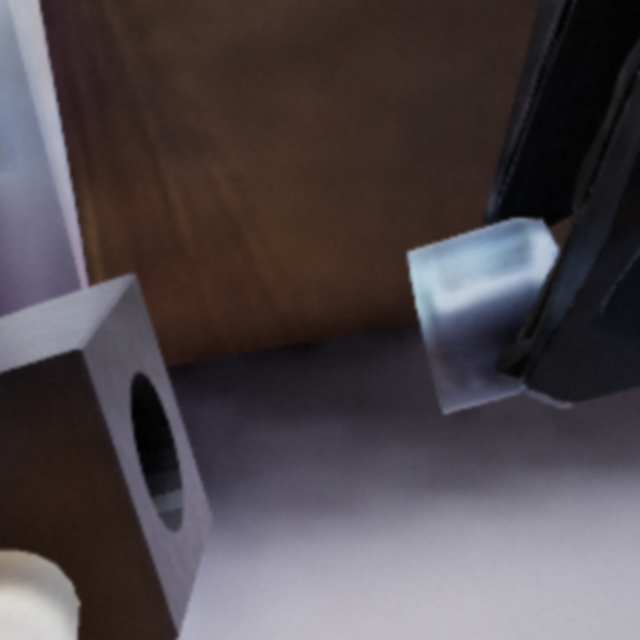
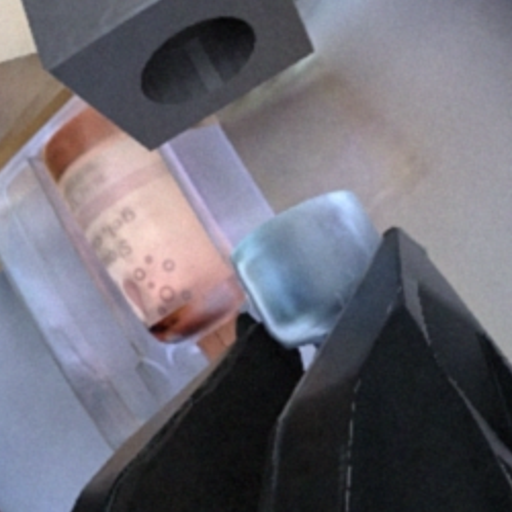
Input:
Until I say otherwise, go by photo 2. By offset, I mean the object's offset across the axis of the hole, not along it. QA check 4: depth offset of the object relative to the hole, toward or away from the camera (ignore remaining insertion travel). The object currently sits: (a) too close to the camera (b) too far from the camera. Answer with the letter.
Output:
a
